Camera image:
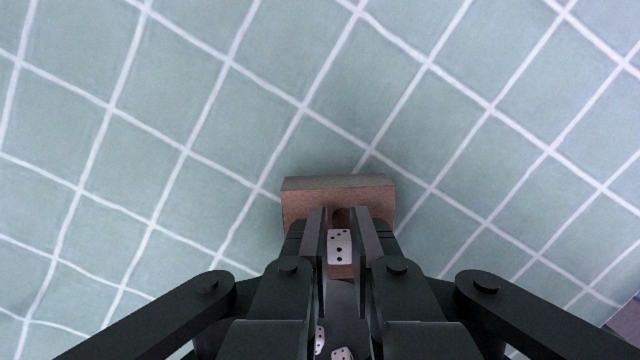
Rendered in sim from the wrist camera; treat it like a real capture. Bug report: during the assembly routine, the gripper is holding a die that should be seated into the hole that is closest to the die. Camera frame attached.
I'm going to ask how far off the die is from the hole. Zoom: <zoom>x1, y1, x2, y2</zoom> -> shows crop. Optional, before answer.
<zoom>280, 170, 390, 280</zoom>
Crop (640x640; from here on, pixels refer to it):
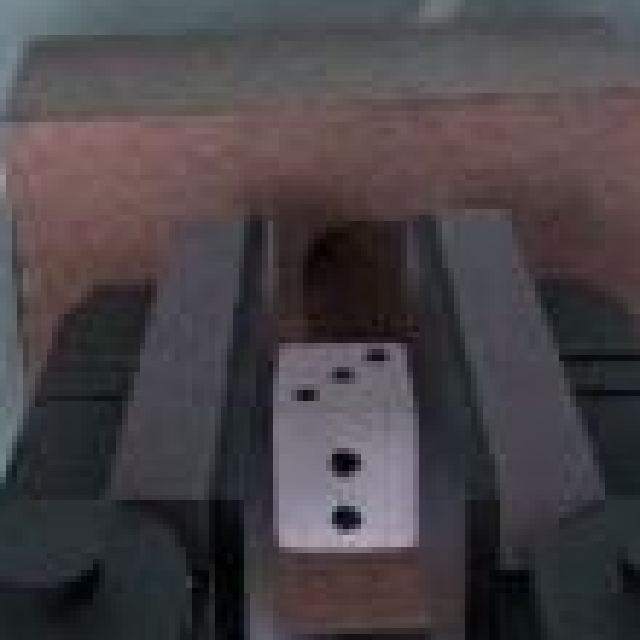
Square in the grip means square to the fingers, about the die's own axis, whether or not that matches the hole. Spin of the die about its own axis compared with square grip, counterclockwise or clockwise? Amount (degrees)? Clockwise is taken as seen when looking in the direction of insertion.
counterclockwise, 1 degree
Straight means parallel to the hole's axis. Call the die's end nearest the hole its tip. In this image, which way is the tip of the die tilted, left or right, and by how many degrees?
Right, 5 degrees
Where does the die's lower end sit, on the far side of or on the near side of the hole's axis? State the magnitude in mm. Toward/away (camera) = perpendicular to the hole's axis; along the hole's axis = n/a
far side, 2 mm
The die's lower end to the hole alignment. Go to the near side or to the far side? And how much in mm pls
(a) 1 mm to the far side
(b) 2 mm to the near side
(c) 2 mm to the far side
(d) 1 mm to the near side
b
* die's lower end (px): [343, 401]
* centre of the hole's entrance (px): [415, 320]
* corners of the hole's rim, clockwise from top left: [302, 224], [526, 213], [522, 412], [308, 422]
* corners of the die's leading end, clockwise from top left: [266, 337], [416, 335], [418, 464], [272, 466]
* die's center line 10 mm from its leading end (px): [345, 479]
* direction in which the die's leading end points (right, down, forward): [0.05, -0.32, 0.94]
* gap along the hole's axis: 6 mm
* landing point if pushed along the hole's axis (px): [336, 364]
